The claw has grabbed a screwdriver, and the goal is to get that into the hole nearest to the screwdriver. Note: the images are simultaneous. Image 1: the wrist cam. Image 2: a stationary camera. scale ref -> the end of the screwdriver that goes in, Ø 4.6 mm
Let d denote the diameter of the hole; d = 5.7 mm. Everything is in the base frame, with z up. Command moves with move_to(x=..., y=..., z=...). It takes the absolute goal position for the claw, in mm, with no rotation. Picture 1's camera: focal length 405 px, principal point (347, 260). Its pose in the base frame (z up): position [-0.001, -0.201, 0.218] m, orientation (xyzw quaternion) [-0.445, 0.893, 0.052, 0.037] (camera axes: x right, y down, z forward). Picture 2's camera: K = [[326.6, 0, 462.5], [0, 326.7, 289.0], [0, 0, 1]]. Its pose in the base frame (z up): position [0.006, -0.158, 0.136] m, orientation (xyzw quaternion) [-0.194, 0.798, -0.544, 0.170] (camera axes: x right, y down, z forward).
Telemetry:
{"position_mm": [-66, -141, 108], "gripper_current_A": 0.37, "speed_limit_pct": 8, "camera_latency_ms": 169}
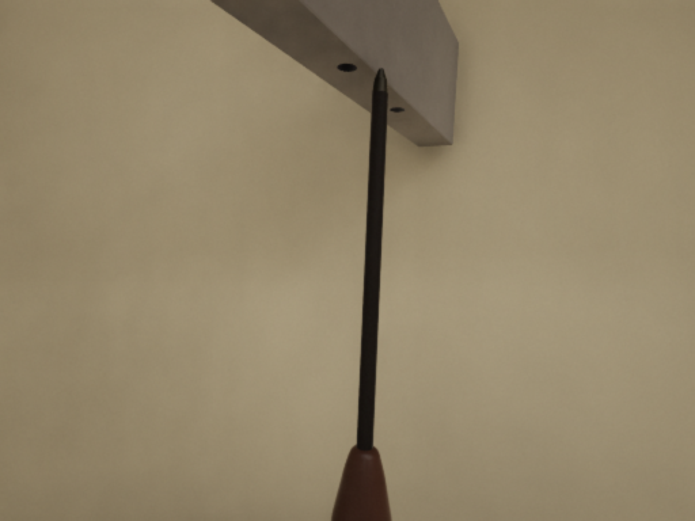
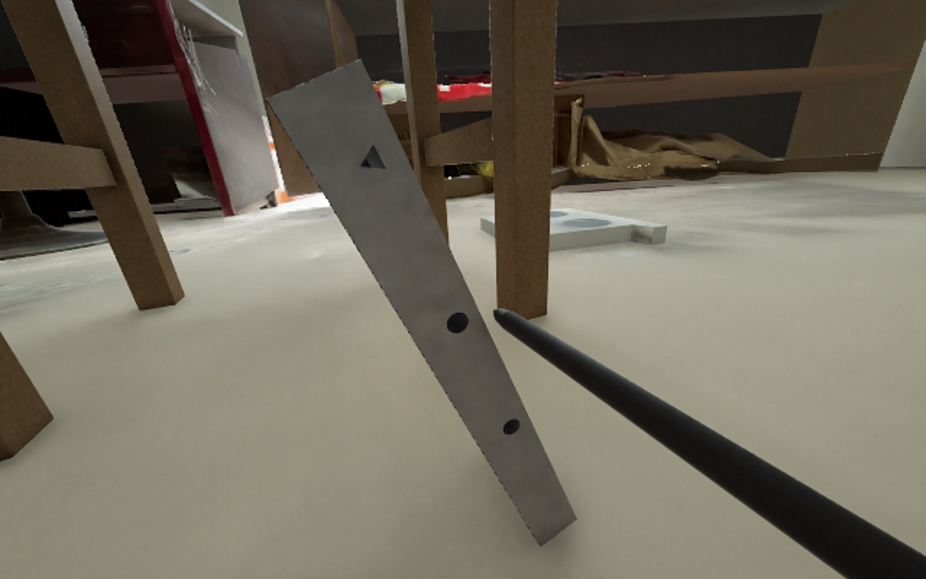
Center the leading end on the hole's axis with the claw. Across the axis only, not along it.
move_to(x=-60, y=-134, z=107)
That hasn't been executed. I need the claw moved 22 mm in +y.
move_to(x=-66, y=-119, z=108)
